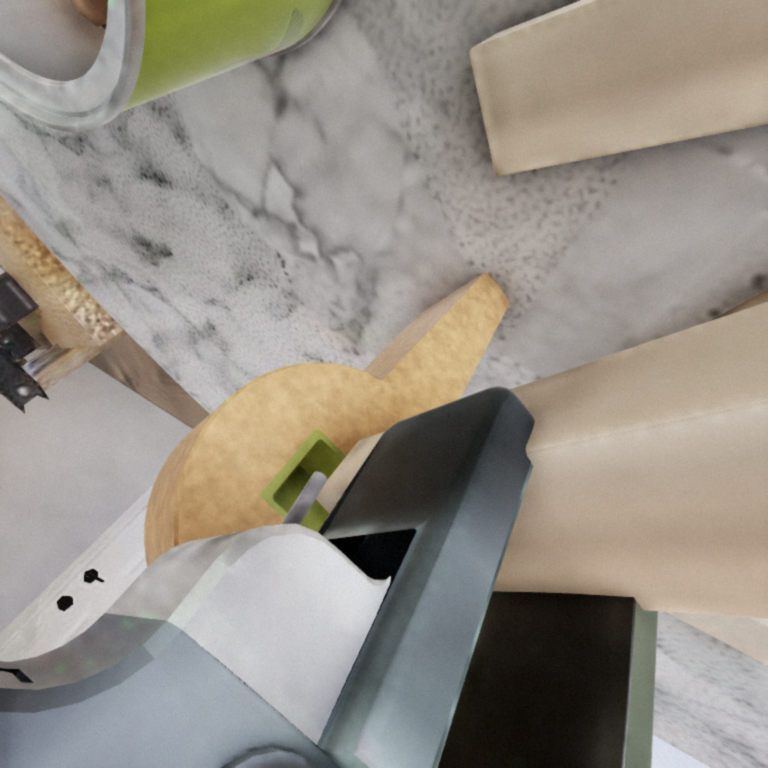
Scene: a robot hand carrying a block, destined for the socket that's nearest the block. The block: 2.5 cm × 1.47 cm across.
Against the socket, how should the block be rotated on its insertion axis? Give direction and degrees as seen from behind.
Anticlockwise 3°
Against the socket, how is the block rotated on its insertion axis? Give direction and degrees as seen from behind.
Clockwise 3°
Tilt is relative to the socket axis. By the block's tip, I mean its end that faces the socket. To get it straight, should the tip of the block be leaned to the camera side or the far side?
Lean it 5° to the far side.
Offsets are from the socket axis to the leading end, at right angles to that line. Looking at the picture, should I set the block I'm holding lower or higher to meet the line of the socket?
higher
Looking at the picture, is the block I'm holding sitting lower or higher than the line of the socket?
lower
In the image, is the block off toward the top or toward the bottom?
Bottom
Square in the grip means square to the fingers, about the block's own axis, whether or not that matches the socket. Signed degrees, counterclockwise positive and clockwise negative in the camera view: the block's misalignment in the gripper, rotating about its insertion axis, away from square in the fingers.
-2°
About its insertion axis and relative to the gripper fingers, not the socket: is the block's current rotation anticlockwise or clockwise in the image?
clockwise
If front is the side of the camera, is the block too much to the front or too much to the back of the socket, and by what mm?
Too much to the back, 2.0 mm.
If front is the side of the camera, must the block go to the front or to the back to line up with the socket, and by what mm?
To the front, 2.0 mm.
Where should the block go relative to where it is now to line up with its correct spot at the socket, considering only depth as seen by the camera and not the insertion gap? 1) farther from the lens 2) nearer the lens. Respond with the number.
2
